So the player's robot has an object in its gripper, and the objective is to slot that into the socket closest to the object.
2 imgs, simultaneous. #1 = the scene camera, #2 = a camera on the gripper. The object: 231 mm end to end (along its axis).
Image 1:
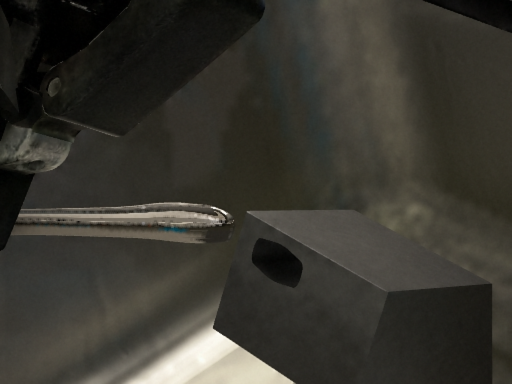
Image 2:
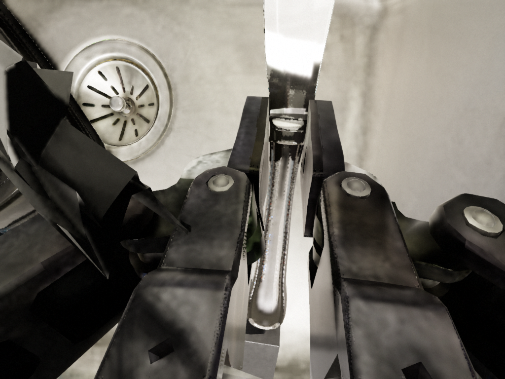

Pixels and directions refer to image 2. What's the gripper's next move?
Move the object 9.5 mm left and 11.4 mm to the far side. Then push it straight in.

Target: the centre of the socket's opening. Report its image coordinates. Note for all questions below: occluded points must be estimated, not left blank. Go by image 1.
(276, 262)

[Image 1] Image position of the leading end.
(226, 222)

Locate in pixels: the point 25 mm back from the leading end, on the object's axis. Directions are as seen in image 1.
(173, 222)

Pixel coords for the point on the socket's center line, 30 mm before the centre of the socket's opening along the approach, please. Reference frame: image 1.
(215, 265)

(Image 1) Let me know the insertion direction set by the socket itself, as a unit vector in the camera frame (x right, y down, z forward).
[0.69, 0.00, 0.73]

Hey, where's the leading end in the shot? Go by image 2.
(264, 323)

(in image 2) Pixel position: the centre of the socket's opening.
(247, 323)

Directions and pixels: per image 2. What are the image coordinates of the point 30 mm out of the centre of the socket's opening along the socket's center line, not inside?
(250, 292)

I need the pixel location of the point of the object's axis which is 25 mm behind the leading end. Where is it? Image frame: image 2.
(267, 295)

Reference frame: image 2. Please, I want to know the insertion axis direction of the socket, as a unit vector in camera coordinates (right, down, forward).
[-0.06, 0.85, 0.53]

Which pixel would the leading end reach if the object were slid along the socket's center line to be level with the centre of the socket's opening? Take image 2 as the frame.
(261, 344)

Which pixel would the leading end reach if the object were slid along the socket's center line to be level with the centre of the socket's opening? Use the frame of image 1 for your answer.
(266, 222)

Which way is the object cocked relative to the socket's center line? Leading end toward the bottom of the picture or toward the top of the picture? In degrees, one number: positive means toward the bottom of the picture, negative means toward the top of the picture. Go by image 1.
1

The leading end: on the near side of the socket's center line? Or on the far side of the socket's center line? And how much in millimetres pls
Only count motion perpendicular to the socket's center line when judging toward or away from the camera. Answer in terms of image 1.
Far side, 4.1 mm
